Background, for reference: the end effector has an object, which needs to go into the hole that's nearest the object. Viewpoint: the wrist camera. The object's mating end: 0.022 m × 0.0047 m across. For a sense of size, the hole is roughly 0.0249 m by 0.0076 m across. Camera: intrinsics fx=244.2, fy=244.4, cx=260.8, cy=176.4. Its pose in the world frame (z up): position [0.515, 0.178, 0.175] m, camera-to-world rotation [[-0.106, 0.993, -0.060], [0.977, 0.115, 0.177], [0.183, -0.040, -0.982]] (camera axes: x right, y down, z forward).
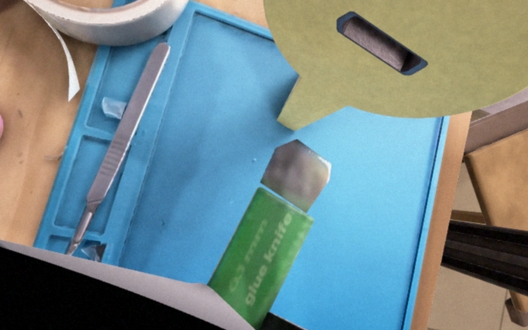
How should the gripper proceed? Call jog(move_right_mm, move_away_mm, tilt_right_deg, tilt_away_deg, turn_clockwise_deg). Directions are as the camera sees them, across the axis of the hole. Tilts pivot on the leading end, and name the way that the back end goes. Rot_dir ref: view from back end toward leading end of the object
jog(4.6, -9.5, 2, -8, 0)
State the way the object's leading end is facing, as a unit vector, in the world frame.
[-0.93, 0.35, 0.14]
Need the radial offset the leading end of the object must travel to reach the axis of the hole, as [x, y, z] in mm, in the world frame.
[0.5, 1.3, 10.5]
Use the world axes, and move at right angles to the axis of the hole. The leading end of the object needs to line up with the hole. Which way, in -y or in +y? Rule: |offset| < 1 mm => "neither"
+y
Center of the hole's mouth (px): (379, 45)
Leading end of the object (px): (313, 148)
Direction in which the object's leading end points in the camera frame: [0.46, -0.89, -0.02]
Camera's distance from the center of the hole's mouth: 8.7 cm
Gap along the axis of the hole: 33.1 mm
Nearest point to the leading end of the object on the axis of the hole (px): (332, 144)
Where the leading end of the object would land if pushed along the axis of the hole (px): (355, 61)
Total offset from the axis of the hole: 10.6 mm
